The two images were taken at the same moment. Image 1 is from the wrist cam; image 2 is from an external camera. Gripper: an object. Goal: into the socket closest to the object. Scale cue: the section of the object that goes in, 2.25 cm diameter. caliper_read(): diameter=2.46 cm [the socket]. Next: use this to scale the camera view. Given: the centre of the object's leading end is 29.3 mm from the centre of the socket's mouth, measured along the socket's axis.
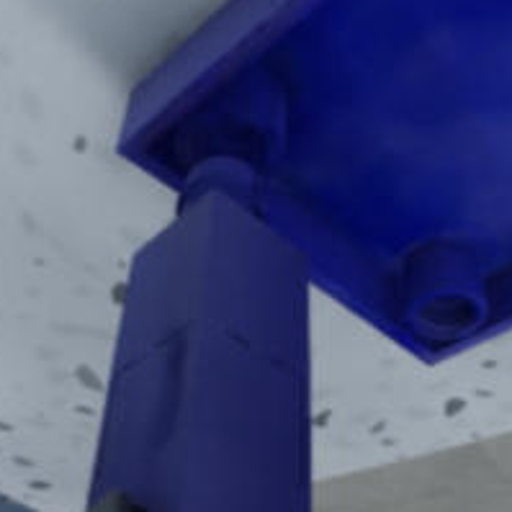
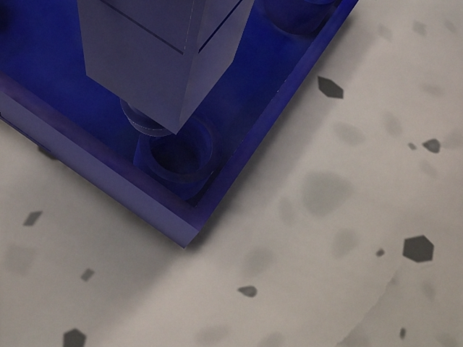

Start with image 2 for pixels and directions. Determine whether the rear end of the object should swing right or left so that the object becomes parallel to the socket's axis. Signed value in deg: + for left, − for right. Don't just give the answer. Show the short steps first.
Leading end at x=157, y=109
50 mm back along its center line: x=169, y=14
If it were straight, that would be at x=184, y=17
The difference has a component of 15.6 px left
At about 4.2 px/mm, that's 15.6 / 4.2 = 3.7 mm
Its rear end leans asin(3.7 / 50) = 4° that way, so its leading end points right
Final answer: -4
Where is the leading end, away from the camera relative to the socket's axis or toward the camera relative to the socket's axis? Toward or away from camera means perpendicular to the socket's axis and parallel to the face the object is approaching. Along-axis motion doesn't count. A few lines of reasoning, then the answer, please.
Image 2: leading end at x=157, y=109, socket at x=181, y=143
Image 1: leading end at x=225, y=186, socket at x=229, y=151
Let g be the gap along the axis, d the offset away from image 2's camera, and s the offset to the right in image 2
s ≈ -12.4 mm
In image 2 it looks 7.0 mm out along the axis: 0.43 g + 0.9 d + 0.07 s = 7.0
In image 1 it looks 9.4 mm out along the axis: 0.66 g + 0.28 d + 0.69 s = 9.4
Solving: g = 29.5 mm, d = -5.3 mm
Final answer: Toward
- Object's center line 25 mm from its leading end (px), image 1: x=219, y=253
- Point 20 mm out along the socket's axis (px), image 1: x=224, y=197
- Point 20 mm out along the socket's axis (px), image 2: x=191, y=122
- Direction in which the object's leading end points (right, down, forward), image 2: [-0.19, 0.35, 0.92]
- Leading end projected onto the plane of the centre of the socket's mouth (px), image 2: x=146, y=143
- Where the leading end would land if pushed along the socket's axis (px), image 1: x=232, y=116
